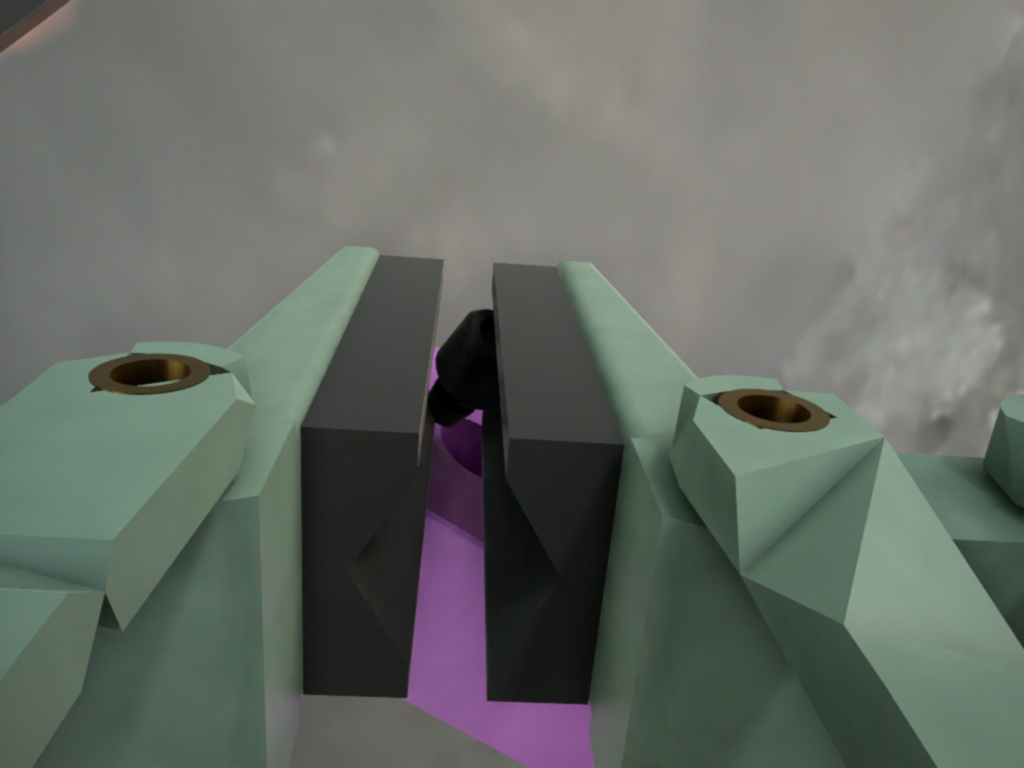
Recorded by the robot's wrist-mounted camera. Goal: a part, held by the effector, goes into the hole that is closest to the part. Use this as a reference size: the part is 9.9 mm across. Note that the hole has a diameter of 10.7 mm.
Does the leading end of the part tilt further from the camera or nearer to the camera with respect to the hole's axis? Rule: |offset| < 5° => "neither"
further
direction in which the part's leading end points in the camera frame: [-0.55, 0.59, 0.59]
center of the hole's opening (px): [476, 448]
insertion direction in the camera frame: [-0.56, 0.69, 0.45]
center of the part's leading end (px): [440, 412]
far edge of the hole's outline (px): [488, 430]
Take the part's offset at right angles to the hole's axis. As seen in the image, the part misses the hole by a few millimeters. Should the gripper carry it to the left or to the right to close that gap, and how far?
To the right, 6.3 mm
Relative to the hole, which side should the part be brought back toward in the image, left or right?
Right
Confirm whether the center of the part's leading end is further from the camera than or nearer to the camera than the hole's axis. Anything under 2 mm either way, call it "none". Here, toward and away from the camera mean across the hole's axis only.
nearer
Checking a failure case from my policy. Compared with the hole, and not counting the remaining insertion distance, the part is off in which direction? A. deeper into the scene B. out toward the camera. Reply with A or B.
B
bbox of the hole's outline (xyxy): [440, 417, 511, 480]
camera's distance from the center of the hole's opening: 11.0 cm
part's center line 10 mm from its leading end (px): [484, 362]
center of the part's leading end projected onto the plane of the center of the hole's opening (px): [426, 430]
